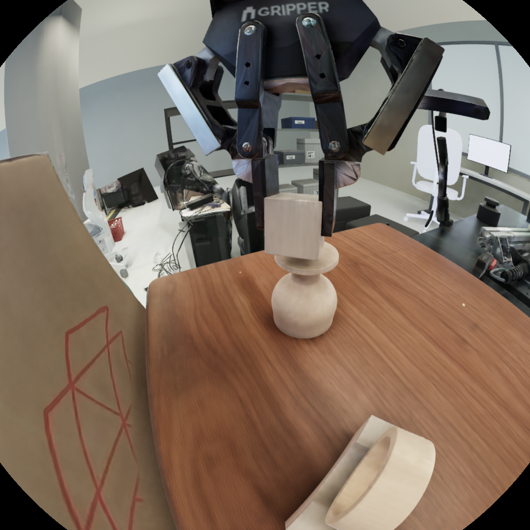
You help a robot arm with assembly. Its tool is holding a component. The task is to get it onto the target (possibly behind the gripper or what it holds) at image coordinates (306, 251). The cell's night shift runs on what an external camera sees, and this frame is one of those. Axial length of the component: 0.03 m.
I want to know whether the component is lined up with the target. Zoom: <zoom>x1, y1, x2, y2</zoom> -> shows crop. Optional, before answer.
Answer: <zoom>200, 160, 390, 350</zoom>
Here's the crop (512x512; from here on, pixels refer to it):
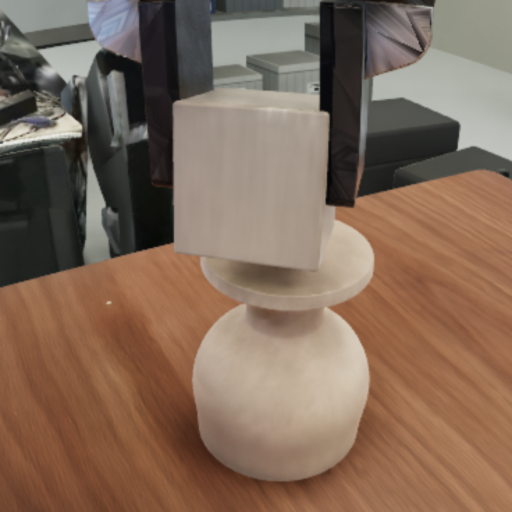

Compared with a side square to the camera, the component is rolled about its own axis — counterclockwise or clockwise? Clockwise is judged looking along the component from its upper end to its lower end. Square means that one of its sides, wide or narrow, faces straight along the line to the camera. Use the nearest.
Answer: Clockwise

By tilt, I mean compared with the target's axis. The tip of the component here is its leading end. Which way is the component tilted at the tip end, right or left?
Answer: Left

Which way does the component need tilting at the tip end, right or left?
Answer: Right

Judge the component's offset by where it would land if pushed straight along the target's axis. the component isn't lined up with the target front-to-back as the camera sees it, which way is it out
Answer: forward, toward the camera

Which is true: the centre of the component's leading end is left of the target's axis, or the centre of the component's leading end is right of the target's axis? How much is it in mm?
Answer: 6.2 mm left

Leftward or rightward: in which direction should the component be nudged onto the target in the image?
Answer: Rightward

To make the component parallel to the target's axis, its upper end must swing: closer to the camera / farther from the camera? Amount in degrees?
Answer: 9 degrees closer

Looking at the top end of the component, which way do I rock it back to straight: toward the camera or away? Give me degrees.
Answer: Toward the camera, 9°

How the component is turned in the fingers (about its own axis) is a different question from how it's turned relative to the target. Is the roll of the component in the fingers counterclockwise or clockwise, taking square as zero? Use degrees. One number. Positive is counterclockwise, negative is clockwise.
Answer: 0
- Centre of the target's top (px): [287, 247]
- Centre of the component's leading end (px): [260, 239]
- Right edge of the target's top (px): [374, 250]
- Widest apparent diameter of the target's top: 173 px
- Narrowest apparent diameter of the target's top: 86 px
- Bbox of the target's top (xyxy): [201, 209, 373, 295]
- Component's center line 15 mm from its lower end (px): [263, 169]
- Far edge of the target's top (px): [287, 209]
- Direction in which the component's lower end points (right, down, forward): [-0.01, 0.91, 0.41]
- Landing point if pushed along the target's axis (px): [259, 275]
